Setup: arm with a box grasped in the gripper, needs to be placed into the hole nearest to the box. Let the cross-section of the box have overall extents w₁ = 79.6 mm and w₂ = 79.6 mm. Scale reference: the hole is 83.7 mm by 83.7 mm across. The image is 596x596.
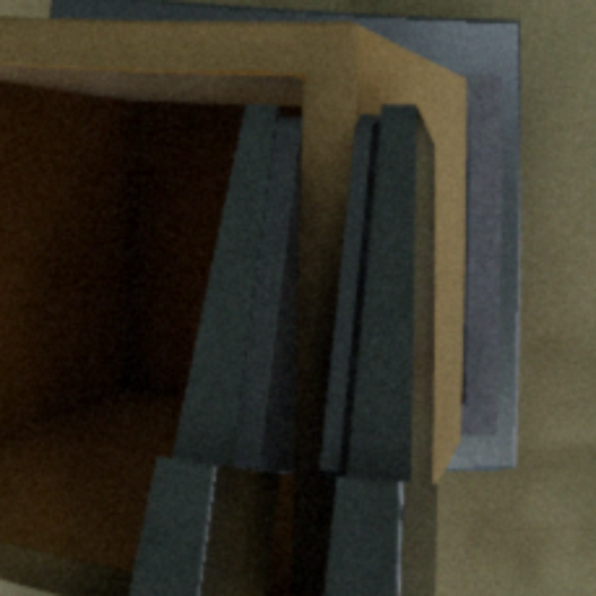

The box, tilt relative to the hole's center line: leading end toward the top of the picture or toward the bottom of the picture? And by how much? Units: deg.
up, 5.1 degrees
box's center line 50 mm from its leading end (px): (192, 282)
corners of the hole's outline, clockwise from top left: (165, 89), (470, 105), (465, 404), (146, 394)
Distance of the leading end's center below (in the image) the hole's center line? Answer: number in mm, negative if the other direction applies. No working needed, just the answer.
1
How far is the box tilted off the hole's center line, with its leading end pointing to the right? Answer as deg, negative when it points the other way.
19.8
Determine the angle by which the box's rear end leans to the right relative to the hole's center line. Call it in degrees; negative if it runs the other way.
-19.8
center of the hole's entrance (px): (313, 251)
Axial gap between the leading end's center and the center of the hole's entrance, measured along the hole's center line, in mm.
Can't tell exactly when looking along the axis: roughly 34 to 63 mm. A side view would settle it.
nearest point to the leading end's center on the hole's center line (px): (330, 252)
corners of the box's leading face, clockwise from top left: (121, 72), (467, 77), (460, 444), (110, 407)
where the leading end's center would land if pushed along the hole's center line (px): (272, 255)
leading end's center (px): (280, 257)
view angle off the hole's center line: 4.1 degrees
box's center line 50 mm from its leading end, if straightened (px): (292, 260)
